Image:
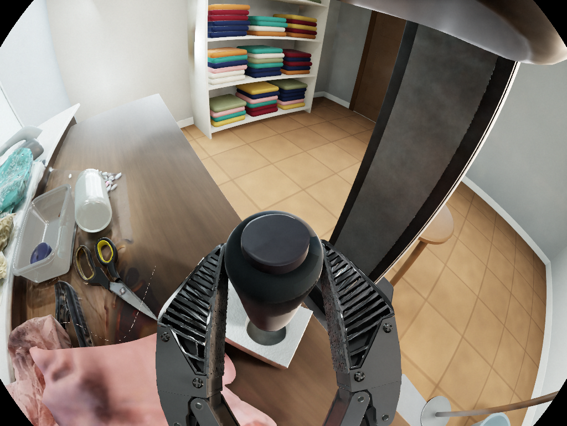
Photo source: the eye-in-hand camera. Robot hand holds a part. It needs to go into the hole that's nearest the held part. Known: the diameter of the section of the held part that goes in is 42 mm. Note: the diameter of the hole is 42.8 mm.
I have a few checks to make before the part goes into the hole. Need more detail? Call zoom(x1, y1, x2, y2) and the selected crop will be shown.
zoom(190, 190, 360, 360)
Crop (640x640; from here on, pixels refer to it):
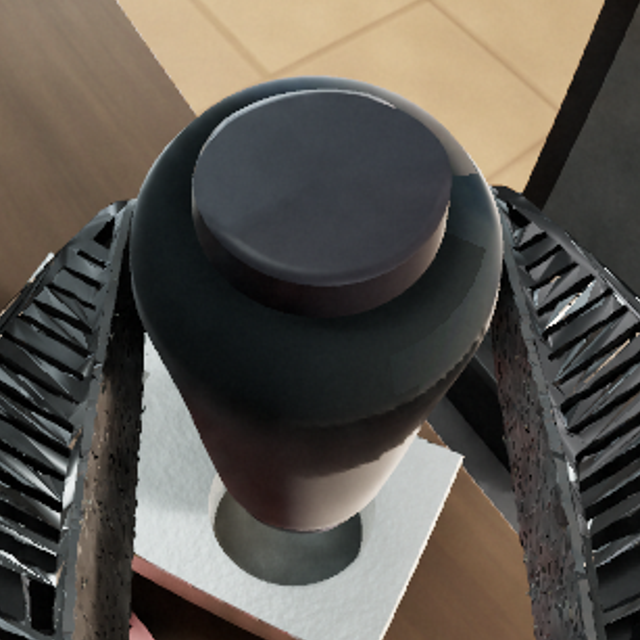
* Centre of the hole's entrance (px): (292, 506)
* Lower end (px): (301, 463)
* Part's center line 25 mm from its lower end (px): (303, 436)
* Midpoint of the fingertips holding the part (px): (310, 187)
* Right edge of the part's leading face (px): (375, 475)
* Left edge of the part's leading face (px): (228, 450)
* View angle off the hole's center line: 14.1 deg
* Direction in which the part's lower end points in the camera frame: [-0.07, 0.64, 0.77]
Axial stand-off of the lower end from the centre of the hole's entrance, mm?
Unclear when looking along the axis: about 7 to 31 mm. A look from the side would help.
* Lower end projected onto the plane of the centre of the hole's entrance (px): (299, 474)
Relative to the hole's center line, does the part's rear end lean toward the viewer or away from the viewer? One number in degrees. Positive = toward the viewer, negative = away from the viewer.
2.9
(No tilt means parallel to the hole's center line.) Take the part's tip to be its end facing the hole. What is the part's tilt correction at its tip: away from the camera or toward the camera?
The tip needs 2.9° toward the camera.
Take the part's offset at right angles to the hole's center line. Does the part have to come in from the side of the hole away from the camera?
Yes
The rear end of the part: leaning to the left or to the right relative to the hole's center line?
Left
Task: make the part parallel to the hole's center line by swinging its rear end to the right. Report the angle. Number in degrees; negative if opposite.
1.6
